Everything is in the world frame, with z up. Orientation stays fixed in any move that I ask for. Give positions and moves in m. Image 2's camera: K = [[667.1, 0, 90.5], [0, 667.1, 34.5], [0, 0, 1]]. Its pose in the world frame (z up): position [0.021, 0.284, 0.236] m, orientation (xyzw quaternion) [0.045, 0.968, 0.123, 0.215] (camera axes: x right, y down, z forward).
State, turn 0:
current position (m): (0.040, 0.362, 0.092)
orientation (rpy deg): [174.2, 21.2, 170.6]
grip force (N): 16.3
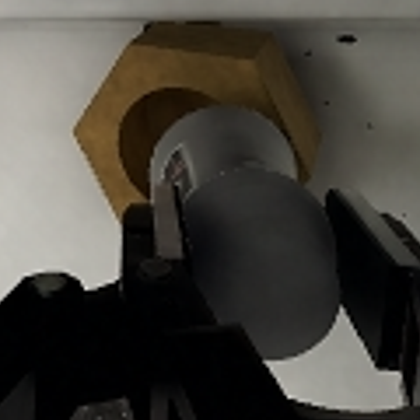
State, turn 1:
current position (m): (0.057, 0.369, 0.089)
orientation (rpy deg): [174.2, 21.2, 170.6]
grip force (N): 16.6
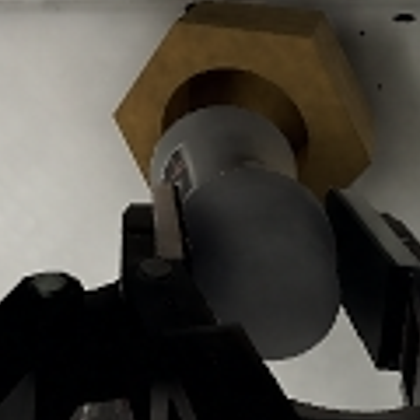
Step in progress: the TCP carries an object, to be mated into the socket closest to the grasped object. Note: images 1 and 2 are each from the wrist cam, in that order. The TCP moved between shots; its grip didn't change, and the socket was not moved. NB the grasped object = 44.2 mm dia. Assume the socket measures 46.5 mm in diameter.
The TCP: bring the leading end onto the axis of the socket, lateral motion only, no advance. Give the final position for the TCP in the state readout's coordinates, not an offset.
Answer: (0.055, 0.361, 0.089)
